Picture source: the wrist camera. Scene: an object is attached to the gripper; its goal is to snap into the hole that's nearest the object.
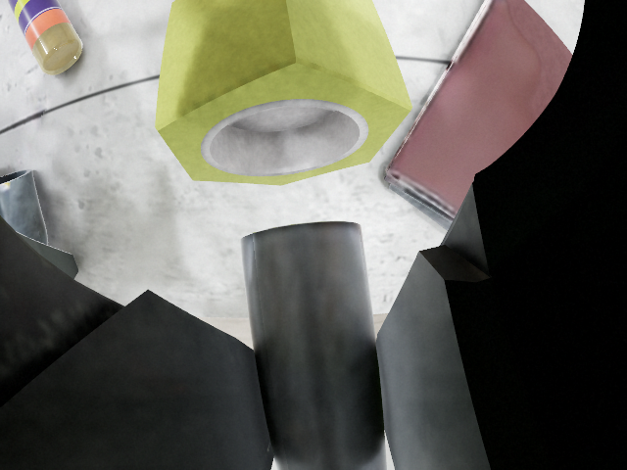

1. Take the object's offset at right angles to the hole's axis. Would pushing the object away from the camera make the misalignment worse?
Yes
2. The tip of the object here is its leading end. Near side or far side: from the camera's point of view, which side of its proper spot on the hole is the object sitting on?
Far side
